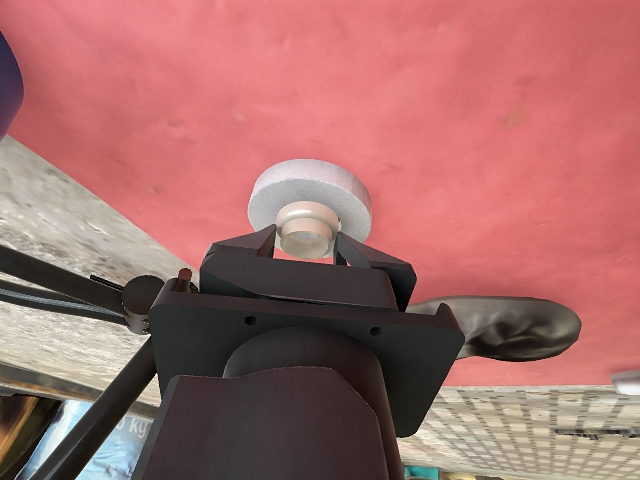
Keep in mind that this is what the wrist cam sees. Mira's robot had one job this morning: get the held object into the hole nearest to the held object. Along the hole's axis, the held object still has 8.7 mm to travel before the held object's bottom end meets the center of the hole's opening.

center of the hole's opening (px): [308, 224]
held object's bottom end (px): [307, 221]
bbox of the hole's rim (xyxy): [276, 201, 341, 243]
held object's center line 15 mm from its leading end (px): [306, 241]
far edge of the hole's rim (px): [305, 242]
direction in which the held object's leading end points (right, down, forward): [0.04, -0.82, 0.58]
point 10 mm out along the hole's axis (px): [306, 236]
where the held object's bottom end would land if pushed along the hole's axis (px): [309, 211]
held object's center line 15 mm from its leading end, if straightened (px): [304, 241]
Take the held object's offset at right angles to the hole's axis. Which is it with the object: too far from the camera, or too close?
Too close to the camera, 13.0 mm.
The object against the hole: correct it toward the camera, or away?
away
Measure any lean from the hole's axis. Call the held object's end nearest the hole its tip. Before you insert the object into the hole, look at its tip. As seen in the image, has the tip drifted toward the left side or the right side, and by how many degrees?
The left side, 4 degrees
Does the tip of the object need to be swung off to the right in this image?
Yes.
